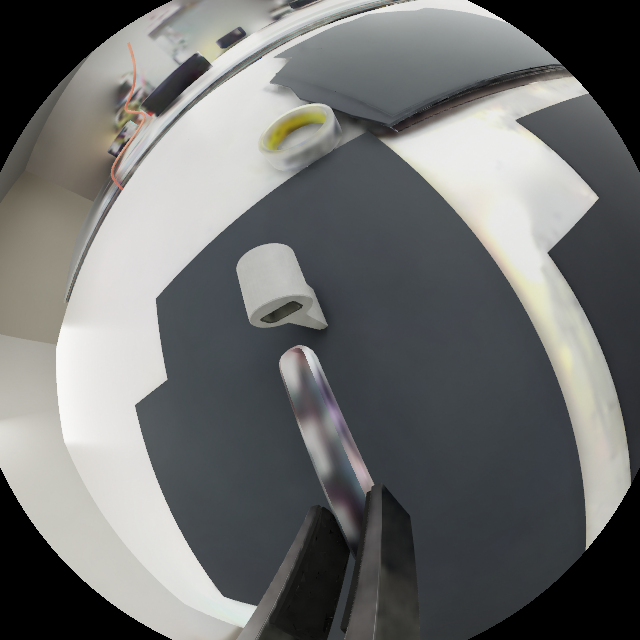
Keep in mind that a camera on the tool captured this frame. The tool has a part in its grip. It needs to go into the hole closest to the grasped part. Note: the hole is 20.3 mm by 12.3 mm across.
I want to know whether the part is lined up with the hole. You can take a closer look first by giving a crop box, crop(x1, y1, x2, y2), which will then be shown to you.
crop(170, 210, 460, 500)
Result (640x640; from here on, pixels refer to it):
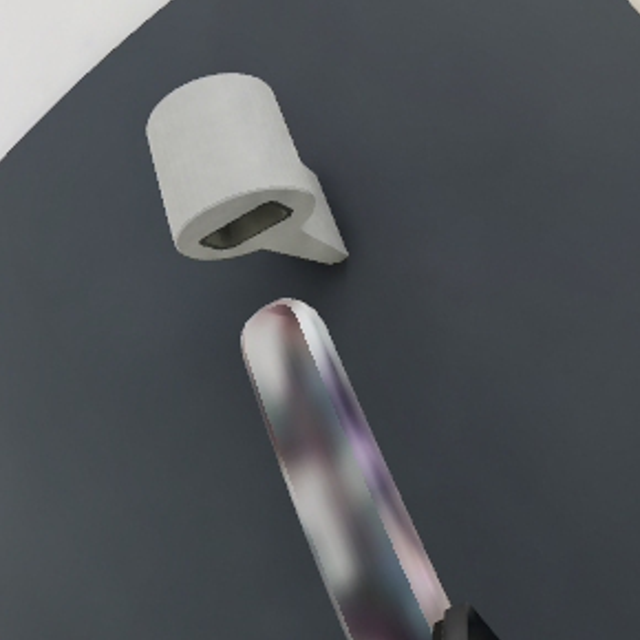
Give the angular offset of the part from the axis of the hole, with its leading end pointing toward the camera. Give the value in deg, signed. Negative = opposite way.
-18.7
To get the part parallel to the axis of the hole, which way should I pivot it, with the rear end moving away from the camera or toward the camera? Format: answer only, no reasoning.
away
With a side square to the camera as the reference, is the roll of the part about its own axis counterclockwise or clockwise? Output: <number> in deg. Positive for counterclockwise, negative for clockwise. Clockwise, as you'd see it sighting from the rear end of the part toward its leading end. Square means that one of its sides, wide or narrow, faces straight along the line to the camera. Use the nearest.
25.5
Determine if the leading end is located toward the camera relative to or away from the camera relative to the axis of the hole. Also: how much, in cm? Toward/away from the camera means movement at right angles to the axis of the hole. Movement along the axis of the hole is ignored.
toward, 0.73 cm
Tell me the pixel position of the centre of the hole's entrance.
(246, 227)
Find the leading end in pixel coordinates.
(272, 311)
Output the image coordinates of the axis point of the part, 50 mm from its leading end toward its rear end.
(356, 524)
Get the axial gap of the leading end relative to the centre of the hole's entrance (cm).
2.43 cm
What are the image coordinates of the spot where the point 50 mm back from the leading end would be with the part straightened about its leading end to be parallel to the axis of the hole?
(352, 523)
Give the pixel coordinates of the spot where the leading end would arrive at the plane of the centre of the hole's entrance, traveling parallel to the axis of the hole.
(240, 216)
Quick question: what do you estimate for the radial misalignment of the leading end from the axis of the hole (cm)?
0.73 cm
